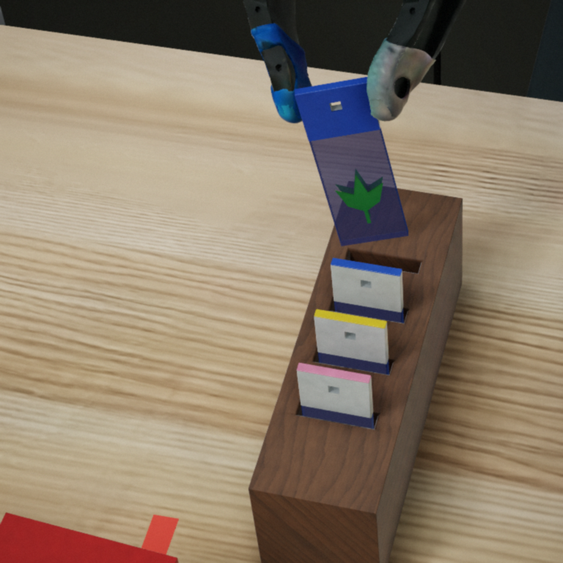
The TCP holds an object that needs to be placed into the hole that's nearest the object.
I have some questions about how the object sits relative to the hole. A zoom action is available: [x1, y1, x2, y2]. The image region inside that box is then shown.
[180, 20, 490, 330]
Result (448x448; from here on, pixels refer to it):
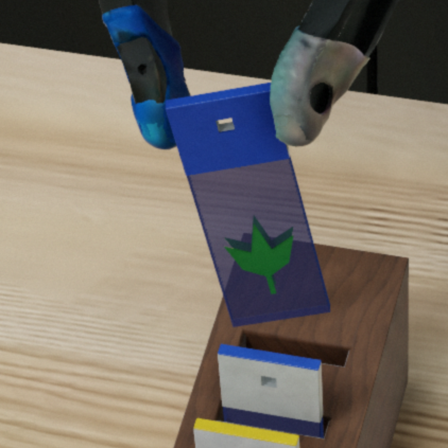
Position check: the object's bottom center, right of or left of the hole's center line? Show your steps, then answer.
Bottom at [281, 316], hole at [294, 348]
Gap along the axis ≈ 13.4 mm
Pushed straight in, it lands at [283, 348]
Its miss has a component of 11.1 px left
Scale that way ≈ 3.8 px/mm
Offset = 11.1 / 3.8 = 2.9 mm
Answer: Left
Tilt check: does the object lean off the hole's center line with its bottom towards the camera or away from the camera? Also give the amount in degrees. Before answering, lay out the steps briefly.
Bottom at [281, 316]
50 mm back along its center line: [240, 174]
If it were straight, that would be at [274, 186]
The difference has a component of 16.5 px away from the camera
At about 3.01 px/mm, that's 16.5 / 3.01 = 5.5 mm
Its tail end leans asin(5.5 / 50) = 6° that way, so its bottom points towards the camera
Answer: Towards, 6°
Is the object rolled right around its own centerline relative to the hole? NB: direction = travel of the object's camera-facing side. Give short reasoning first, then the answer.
Across its bottom, its midline runs from [232, 323] to [330, 308]
Matched to the hole, that would run from [234, 314] to [329, 317]
So it's rolled about 15° right
Answer: Yes
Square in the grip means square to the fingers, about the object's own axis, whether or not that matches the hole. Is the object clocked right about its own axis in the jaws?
Yes
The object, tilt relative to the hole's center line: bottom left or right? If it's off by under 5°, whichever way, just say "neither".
Right
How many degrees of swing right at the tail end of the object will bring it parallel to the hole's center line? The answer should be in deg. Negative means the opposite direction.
9
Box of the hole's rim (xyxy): [238, 330, 350, 366]
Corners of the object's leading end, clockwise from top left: [232, 319], [330, 304], [330, 312], [232, 327]
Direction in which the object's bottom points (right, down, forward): [0.24, 0.68, 0.69]
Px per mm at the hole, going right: 3.8
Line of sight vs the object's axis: 47°
